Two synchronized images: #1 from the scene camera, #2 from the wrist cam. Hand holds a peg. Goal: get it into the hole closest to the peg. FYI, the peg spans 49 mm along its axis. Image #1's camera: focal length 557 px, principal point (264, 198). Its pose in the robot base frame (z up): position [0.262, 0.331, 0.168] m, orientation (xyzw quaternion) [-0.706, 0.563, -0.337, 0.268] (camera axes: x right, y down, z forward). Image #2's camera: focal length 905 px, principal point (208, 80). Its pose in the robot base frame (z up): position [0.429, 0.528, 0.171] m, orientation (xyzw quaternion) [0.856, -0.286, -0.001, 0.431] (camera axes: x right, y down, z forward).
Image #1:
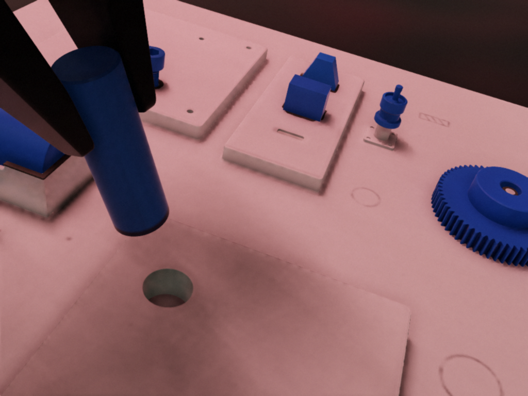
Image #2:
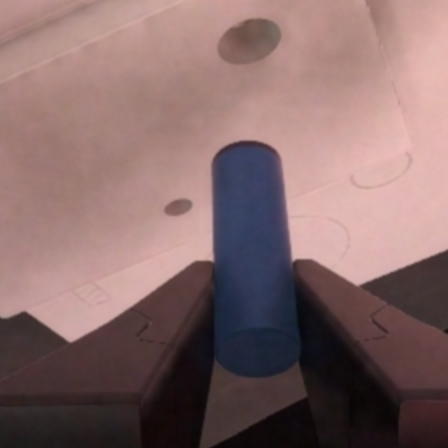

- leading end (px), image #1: (141, 216)
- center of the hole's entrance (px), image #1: (168, 287)
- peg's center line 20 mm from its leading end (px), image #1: (122, 163)
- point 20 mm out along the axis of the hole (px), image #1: (172, 245)
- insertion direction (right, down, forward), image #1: [-0.17, 0.76, 0.63]
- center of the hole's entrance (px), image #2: (249, 42)
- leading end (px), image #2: (246, 164)
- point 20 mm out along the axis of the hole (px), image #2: (272, 101)
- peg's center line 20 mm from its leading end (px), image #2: (251, 232)
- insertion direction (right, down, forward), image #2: [-0.25, -0.74, 0.63]
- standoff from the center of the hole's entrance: 38 mm
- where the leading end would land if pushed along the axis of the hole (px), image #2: (205, 44)
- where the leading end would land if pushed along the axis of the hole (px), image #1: (137, 301)

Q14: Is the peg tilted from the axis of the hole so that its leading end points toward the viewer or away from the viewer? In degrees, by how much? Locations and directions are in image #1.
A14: 2.8° away

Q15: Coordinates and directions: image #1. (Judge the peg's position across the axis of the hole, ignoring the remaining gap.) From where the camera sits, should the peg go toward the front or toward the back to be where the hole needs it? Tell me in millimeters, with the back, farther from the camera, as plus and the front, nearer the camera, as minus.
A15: +7 mm

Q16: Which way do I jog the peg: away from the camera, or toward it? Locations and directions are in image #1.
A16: away

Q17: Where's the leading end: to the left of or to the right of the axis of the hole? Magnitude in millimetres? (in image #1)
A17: 10 mm left

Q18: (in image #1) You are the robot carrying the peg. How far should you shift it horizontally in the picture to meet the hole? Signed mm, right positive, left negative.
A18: +10 mm

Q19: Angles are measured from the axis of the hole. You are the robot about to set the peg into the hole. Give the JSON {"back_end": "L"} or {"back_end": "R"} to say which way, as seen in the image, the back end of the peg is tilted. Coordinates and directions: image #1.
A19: {"back_end": "L"}
